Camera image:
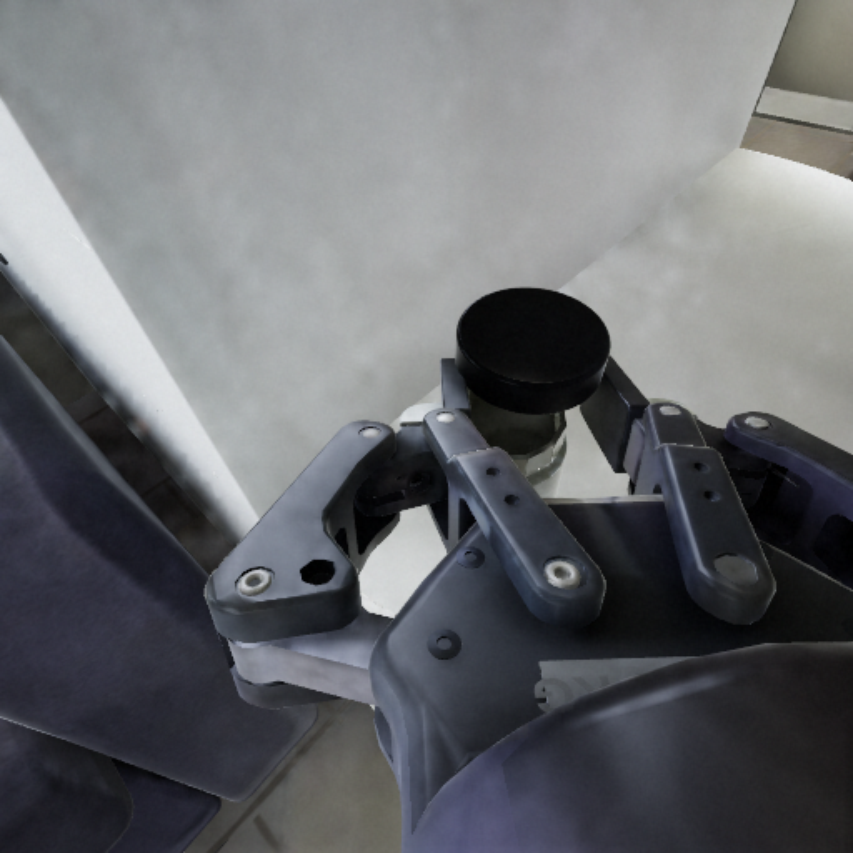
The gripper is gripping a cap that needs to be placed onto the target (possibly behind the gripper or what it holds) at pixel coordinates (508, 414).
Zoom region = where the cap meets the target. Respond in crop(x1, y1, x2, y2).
crop(380, 270, 610, 500)
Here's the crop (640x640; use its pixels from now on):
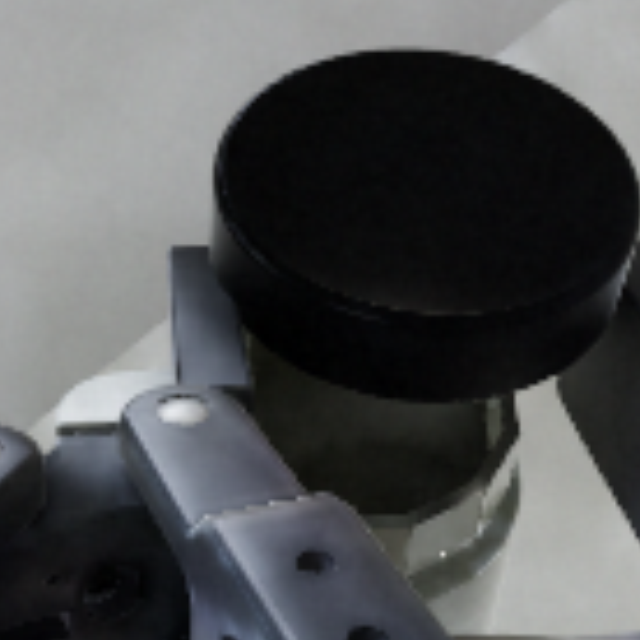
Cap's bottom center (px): (411, 253)
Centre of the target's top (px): (356, 403)
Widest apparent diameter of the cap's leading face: 409 px
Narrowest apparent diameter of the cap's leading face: 276 px
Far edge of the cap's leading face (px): (422, 127)
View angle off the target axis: 42°
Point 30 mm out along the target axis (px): (372, 215)
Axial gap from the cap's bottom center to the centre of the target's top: 21.3 mm
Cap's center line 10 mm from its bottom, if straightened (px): (419, 184)
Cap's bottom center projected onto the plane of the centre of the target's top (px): (397, 381)

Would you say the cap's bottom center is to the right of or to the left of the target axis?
Right

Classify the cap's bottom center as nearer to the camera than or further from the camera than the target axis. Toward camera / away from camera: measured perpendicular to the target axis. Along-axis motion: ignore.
Further

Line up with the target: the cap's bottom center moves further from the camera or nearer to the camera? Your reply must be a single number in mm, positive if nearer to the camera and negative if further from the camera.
4.2

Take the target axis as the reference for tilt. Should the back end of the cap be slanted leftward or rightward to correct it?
It should be slanted leftward.
